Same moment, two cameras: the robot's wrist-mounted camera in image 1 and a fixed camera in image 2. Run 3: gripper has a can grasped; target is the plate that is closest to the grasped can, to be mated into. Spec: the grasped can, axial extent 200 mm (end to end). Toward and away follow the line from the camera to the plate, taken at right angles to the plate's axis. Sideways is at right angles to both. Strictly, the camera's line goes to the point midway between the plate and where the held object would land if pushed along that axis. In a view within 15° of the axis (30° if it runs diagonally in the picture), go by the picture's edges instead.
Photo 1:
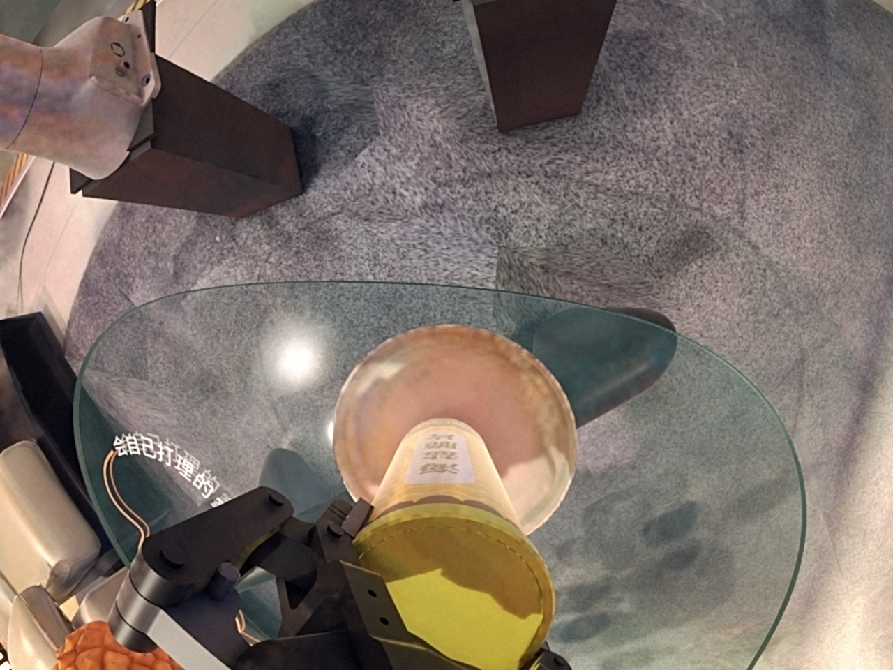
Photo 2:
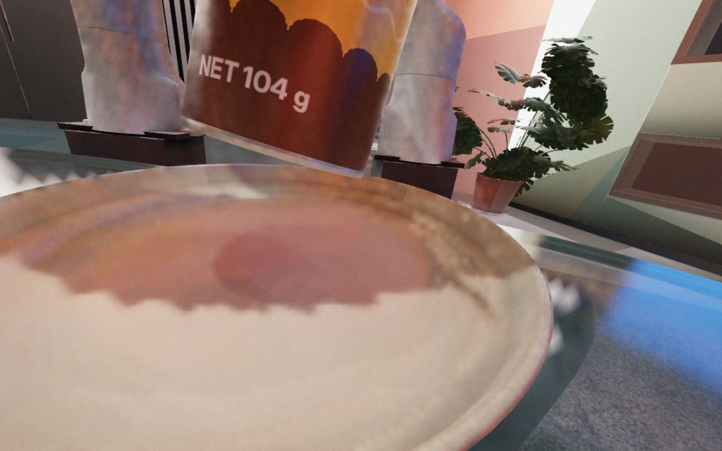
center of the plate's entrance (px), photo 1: (449,451)
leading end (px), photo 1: (442,463)
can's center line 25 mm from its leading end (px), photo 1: (442,472)
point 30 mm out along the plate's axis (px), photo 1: (443,467)
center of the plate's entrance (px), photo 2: (285,208)
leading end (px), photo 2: (281,152)
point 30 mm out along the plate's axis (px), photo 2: (285,136)
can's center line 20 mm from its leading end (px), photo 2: (293,100)
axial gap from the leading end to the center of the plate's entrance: 23.5 mm
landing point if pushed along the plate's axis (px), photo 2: (281,208)
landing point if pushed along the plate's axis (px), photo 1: (447,451)
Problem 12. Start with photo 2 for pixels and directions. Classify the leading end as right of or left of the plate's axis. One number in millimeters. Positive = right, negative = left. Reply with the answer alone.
-1.6
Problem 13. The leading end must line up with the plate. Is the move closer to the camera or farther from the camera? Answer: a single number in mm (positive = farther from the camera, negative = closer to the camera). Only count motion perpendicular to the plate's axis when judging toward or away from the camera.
-0.6
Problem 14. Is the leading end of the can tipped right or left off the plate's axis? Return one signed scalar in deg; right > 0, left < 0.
-13
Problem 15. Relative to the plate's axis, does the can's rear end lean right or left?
right
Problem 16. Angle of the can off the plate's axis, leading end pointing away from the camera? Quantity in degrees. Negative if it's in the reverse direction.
-5
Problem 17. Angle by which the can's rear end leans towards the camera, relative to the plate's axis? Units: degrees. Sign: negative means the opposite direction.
-5
